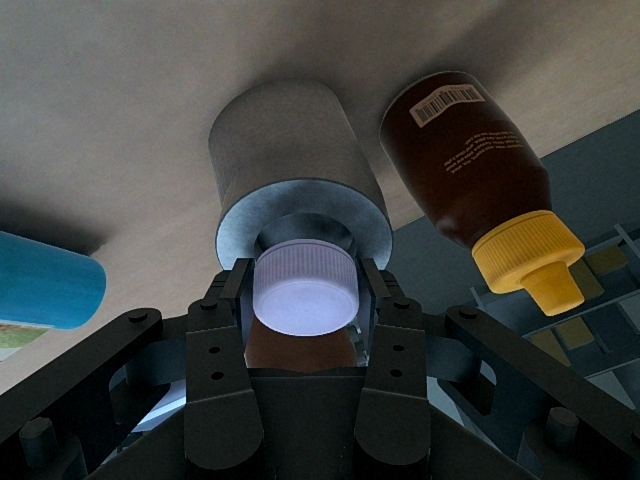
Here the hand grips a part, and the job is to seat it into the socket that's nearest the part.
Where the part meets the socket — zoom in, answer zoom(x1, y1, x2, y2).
zoom(210, 190, 390, 370)
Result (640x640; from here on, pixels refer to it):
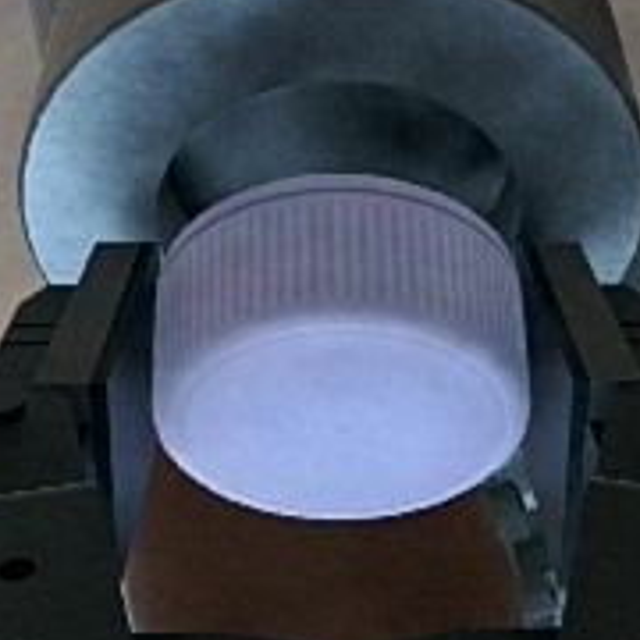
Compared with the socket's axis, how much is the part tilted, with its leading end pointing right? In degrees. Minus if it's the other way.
1
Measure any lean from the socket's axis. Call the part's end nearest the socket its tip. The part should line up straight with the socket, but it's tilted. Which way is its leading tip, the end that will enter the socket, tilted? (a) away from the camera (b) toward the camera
b
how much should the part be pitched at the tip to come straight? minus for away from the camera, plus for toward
-4°
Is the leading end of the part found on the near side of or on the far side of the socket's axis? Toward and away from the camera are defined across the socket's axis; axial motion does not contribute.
far side
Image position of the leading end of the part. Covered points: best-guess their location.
[339, 290]
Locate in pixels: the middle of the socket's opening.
[338, 223]
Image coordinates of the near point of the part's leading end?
[336, 166]
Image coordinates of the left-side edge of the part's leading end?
[159, 292]
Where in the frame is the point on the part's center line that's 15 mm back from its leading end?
[339, 398]
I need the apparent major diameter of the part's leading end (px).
359 px
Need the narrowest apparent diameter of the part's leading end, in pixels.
226 px
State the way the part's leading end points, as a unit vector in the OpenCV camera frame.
[-0.03, -0.73, 0.69]
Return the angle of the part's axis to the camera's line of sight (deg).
51°
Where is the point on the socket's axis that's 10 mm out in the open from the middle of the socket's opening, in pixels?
[340, 286]
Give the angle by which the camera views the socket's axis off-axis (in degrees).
44°
